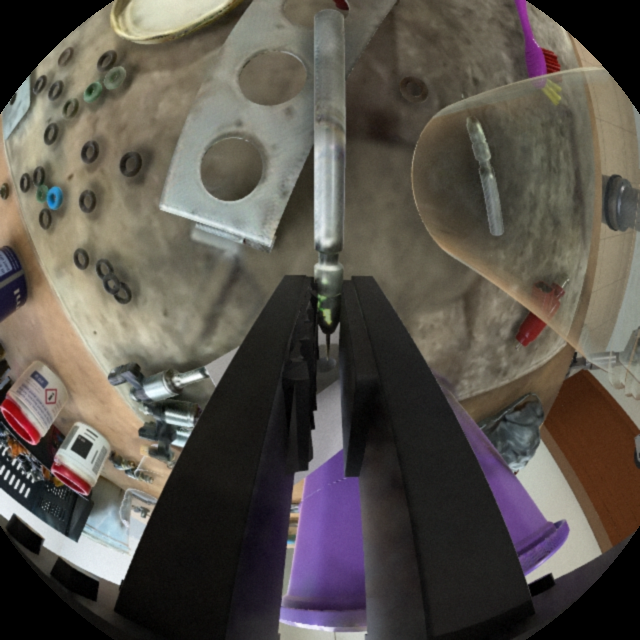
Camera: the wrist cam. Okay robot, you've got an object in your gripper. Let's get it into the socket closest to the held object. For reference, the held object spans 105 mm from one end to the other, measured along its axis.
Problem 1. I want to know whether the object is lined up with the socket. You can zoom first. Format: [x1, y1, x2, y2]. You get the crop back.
[250, 270, 390, 410]
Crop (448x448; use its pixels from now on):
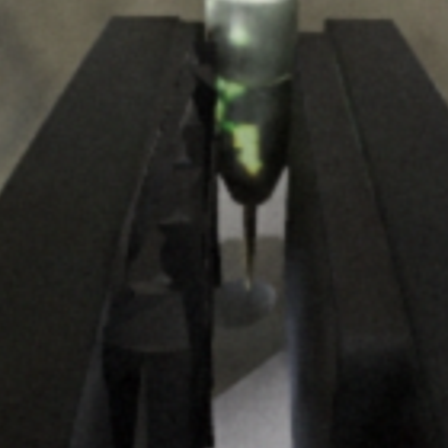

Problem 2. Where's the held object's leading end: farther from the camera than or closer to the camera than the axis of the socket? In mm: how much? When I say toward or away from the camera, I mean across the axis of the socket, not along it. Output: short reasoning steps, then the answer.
Leading end at (248, 292), socket at (239, 302)
Gap along the axis ≈ 3.0 mm
Pushed straight in, it lands at (254, 313)
Its miss has a component of 14.3 px closer to the camera
Scale that way ≈ 5.96 px/mm
Offset = 14.3 / 5.96 = 2.4 mm
=> Closer, 2.4 mm

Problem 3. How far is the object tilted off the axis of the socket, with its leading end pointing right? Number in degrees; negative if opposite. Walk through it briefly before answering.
Leading end at (248, 292)
30 mm back along its center line: (253, 17)
If it were straight, that would be at (177, 26)
The difference has a component of 75.1 px right
At about 11.63 px/mm, that's 75.1 / 11.63 = 6.5 mm
Its tail end leans asin(6.5 / 30) = 13° that way, so its leading end points left
=> -13
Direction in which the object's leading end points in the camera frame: [0.00, 0.86, 0.50]
